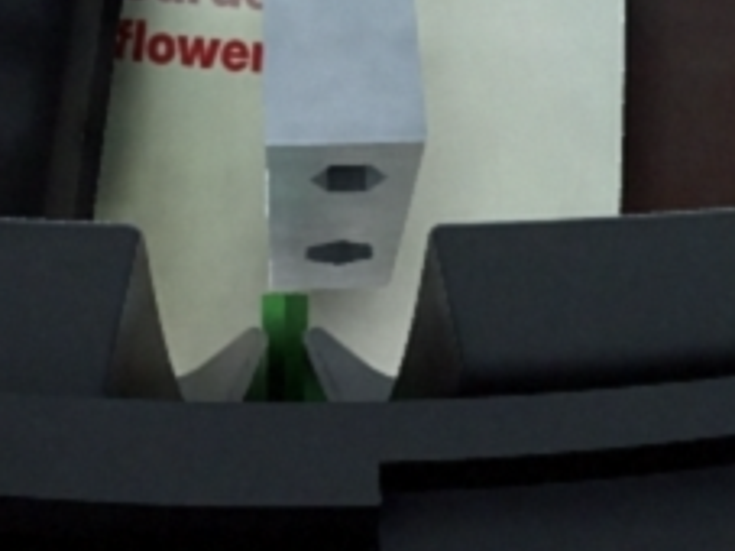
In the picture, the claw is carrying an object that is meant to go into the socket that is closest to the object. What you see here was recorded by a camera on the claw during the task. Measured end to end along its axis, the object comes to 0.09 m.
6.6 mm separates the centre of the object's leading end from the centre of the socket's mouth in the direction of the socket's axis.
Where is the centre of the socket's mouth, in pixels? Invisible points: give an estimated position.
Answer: (339, 252)
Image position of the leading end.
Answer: (284, 295)
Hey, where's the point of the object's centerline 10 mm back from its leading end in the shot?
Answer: (285, 362)
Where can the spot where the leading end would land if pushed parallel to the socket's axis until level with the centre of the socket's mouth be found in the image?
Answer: (283, 253)
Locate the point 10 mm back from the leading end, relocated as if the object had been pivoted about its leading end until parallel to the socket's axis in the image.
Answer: (286, 360)
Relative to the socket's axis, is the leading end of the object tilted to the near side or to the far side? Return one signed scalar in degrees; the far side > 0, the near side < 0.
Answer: -11
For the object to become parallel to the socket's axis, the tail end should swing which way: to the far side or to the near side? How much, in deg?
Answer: Near side, 11°
